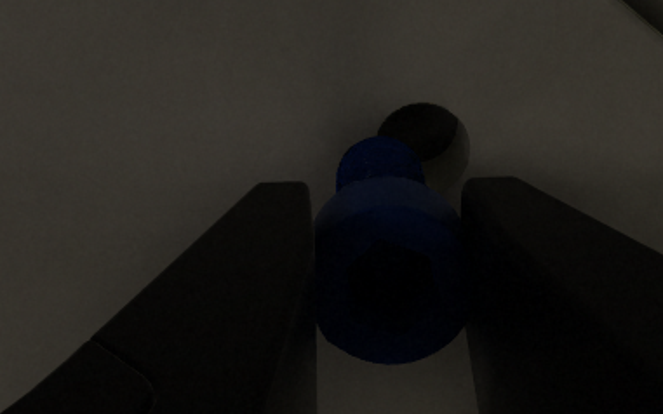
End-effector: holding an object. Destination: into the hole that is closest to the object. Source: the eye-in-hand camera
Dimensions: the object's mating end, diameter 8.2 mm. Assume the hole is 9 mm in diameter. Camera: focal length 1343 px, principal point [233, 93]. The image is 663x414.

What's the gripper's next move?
Tilt the object's back end 4° toward the top of the picture, pivoting on its leading end. Move the object 0.0041 m to the right and 0.0022 m toward the top of the picture. Then push it straight in.
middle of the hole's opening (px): [422, 149]
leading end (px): [379, 175]
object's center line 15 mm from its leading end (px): [384, 228]
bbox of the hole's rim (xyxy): [375, 103, 468, 194]
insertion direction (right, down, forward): [0.09, -0.17, 0.98]
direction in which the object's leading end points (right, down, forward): [0.08, -0.24, 0.97]
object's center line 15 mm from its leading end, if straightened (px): [383, 216]
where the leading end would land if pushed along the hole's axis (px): [379, 170]
